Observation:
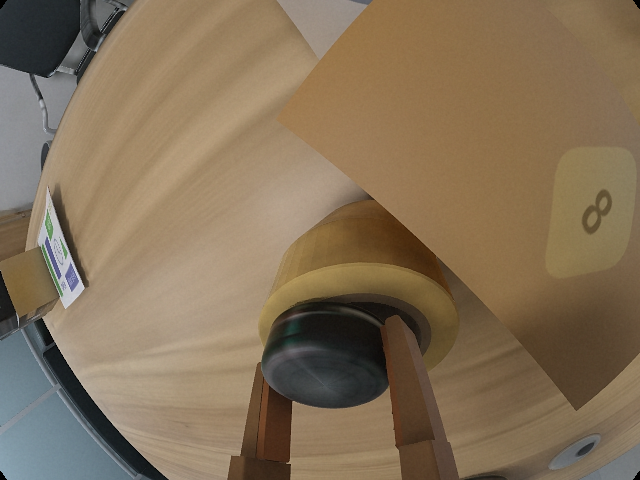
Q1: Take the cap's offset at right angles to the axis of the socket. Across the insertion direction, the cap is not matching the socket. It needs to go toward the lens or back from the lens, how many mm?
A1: Back from the lens, 3.3 mm.
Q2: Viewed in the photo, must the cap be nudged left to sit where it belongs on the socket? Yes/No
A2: No
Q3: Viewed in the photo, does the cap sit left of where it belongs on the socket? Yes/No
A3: Yes
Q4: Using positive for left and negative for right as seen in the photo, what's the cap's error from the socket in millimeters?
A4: +10.0 mm
